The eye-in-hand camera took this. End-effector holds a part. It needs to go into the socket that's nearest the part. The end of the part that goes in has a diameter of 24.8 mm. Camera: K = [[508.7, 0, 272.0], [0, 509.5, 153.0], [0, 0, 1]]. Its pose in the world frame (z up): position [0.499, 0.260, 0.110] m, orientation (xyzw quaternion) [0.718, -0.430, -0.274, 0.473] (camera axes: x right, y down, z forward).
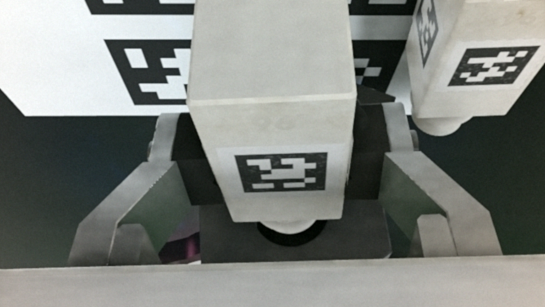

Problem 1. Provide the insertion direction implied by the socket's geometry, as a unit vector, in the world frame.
[-0.84, -0.54, 0.00]

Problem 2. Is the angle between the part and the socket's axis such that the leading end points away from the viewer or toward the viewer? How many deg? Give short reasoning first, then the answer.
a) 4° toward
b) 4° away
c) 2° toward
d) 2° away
If it were straight, the part would be seen about 18° from end-on
It's seen about 22° from end-on
Its back end leans 22 - 18 = 4° away from the viewer, so its leading end points toward the viewer
Answer: a

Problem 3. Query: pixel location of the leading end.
[289, 205]

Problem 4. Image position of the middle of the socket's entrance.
[290, 208]

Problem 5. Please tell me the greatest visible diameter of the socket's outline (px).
77 px

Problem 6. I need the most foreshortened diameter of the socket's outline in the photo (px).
74 px

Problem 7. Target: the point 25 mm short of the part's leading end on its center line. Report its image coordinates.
[286, 172]

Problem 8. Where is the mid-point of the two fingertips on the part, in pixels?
[281, 124]

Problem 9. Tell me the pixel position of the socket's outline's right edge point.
[328, 204]

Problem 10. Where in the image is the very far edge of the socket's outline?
[286, 172]

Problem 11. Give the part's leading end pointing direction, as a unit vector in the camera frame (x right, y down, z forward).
[0.07, 0.47, 0.88]

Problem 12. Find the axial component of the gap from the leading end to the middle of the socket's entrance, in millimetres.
3.0 mm

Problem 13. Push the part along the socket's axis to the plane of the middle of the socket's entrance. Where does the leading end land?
[290, 208]

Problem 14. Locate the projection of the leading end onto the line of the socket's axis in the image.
[290, 205]

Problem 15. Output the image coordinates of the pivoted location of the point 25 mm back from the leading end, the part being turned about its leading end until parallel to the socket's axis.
[287, 178]
